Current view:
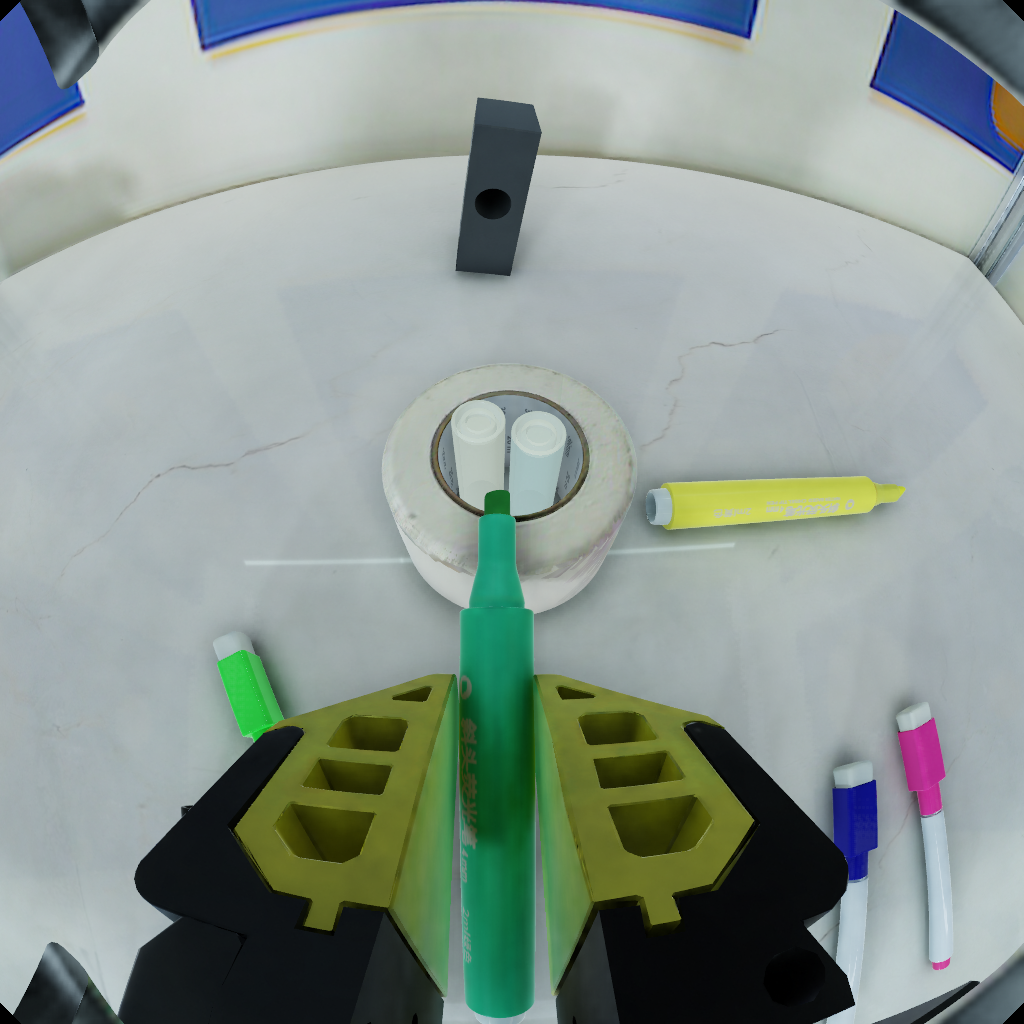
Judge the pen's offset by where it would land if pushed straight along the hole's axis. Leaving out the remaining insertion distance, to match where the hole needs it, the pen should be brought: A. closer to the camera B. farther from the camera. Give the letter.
B
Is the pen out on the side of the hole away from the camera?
No
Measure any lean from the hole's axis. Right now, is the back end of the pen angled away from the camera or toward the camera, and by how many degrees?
Away from the camera, 10 degrees
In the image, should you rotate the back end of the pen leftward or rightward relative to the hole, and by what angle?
Rightward, 2°
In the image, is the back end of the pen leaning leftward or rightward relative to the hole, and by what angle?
Leftward, 2°
